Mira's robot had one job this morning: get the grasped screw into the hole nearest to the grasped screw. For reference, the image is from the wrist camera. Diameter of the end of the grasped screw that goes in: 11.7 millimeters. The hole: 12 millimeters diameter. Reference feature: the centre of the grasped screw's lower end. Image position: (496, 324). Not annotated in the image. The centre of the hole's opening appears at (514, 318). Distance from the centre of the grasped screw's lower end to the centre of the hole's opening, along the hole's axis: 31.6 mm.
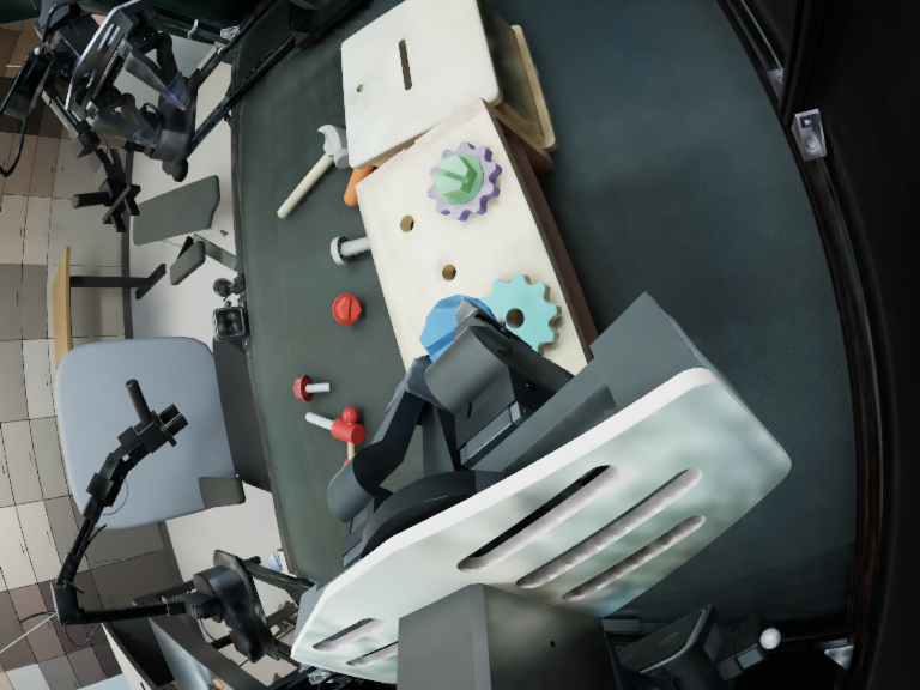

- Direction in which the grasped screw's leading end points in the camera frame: [0.41, -0.14, 0.90]
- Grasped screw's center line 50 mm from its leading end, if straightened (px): (441, 325)
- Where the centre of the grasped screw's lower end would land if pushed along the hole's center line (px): (521, 324)
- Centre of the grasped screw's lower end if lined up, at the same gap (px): (488, 318)

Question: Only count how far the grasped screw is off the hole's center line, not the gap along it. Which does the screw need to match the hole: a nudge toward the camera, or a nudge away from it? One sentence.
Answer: It needs a nudge away from the camera.

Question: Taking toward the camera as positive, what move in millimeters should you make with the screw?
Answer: -4.5 mm

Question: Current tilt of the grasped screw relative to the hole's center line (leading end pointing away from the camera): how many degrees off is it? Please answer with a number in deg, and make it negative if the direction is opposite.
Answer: 8
